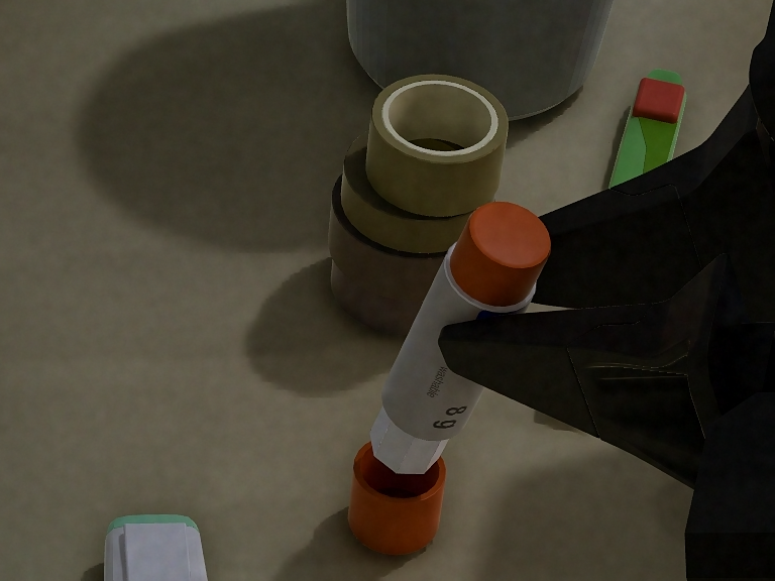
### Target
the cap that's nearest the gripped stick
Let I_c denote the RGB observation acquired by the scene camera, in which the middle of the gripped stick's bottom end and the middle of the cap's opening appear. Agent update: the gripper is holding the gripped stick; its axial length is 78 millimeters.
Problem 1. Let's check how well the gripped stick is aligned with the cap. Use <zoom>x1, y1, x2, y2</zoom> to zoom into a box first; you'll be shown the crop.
<zoom>270, 330, 510, 570</zoom>
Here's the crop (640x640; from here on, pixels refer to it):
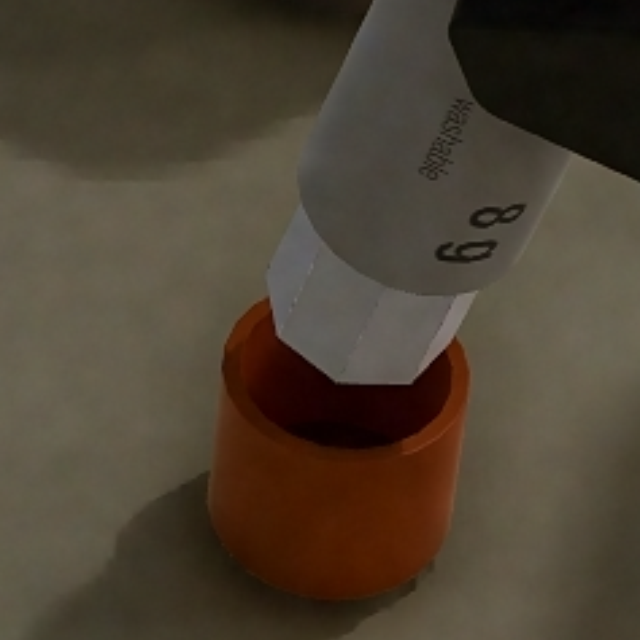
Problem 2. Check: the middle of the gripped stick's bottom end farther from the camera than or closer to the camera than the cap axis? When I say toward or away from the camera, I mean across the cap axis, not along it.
farther
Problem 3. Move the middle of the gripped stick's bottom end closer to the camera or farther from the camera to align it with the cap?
closer
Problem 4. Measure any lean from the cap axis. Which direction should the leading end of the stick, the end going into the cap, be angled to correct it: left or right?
right
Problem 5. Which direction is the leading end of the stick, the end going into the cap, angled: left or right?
left
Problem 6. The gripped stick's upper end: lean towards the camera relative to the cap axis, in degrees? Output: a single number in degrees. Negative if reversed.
6
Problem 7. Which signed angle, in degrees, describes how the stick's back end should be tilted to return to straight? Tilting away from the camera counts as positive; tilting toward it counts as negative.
+6°
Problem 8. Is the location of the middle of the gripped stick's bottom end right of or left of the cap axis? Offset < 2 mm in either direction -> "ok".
ok
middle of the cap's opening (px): x=346, y=369
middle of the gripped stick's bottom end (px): x=358, y=307
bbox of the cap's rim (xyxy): [239, 291, 452, 450]
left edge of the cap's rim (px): x=240, y=356
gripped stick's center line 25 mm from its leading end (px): x=443, y=138
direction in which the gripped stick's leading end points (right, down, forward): [-0.28, 0.60, 0.75]
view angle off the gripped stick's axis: 39°
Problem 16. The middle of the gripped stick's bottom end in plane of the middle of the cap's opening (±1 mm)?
no
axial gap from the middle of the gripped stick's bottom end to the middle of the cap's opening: 6.4 mm
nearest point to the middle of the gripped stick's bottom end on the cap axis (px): x=353, y=319
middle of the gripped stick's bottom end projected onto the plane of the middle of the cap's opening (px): x=352, y=357
